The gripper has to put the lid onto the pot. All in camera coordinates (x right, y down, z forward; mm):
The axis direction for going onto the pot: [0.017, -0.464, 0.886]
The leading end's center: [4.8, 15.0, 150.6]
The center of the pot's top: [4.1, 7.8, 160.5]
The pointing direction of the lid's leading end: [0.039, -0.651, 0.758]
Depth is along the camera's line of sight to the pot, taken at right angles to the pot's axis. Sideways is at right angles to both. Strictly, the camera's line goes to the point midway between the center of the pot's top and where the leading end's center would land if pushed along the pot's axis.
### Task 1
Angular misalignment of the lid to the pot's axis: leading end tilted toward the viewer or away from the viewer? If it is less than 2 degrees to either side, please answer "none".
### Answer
toward

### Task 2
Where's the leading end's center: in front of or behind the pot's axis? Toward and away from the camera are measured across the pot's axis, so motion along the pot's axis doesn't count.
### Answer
behind

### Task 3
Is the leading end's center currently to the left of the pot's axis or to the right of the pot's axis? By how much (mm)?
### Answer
0.9 mm right

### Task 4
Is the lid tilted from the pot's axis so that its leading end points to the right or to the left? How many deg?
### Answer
2 degrees right
